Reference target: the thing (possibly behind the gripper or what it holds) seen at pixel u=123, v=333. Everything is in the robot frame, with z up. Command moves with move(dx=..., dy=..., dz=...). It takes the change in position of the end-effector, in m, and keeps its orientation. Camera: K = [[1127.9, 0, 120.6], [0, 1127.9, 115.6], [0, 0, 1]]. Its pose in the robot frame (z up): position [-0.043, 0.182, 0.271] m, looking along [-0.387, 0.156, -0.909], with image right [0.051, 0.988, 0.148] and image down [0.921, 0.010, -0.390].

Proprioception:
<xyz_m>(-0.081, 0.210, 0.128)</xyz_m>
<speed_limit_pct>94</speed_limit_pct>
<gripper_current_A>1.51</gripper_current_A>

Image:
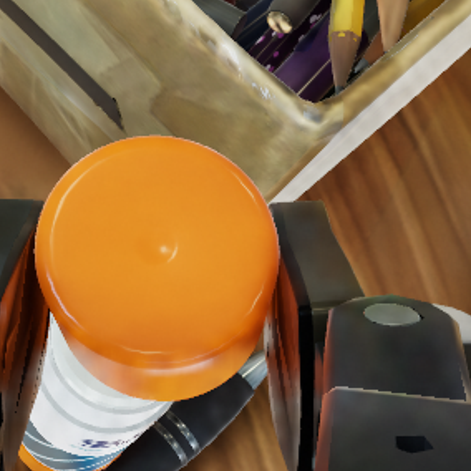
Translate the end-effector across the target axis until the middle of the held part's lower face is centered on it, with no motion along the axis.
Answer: move(dx=-0.002, dy=0.000, dz=0.000)
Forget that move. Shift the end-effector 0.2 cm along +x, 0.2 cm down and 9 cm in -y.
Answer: move(dx=0.002, dy=-0.090, dz=-0.002)
